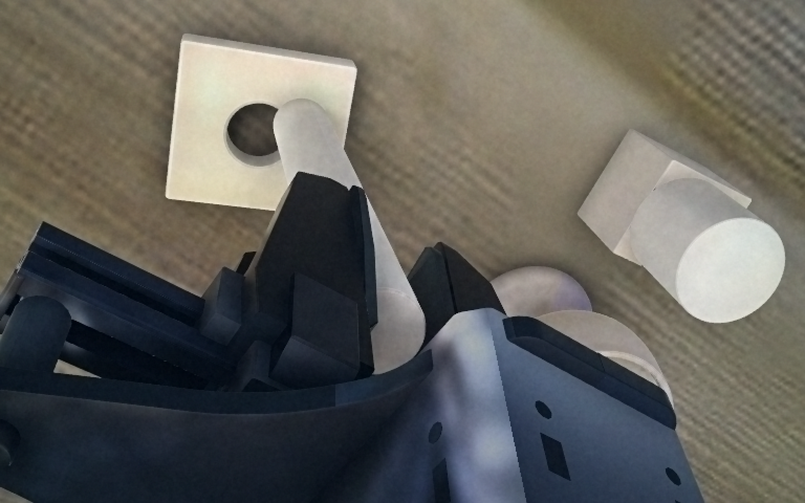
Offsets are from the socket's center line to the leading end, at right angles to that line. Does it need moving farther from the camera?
Yes.
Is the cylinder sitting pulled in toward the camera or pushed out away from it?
Pulled in toward the camera, 1.3 mm.
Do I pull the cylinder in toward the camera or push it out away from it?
Push it out away from the camera, 1.3 mm.
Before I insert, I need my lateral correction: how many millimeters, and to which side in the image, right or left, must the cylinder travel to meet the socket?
11.3 mm, left
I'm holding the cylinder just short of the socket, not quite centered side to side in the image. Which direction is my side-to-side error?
Rightward.
